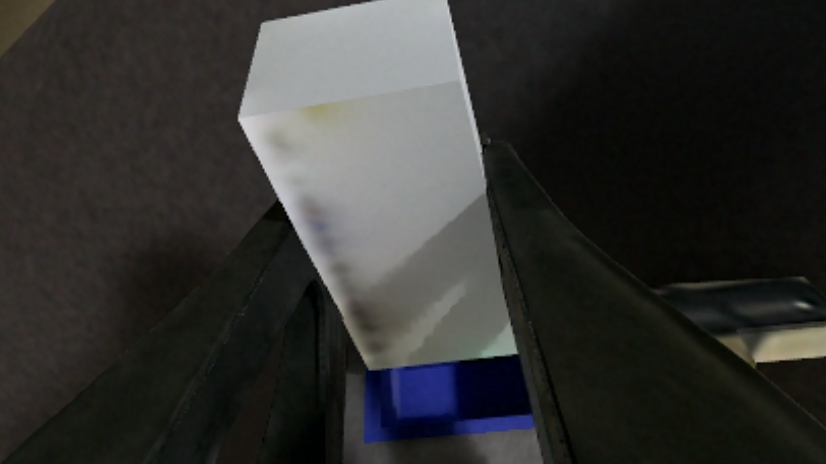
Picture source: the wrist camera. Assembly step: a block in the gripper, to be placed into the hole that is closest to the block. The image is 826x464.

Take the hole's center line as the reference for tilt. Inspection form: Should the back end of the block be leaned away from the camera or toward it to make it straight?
The back end should be leaned 1.9° away from the camera.
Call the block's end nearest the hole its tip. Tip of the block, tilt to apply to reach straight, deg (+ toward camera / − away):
1.9°
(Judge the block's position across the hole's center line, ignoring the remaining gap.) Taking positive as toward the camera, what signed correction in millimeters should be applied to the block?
+4.0 mm
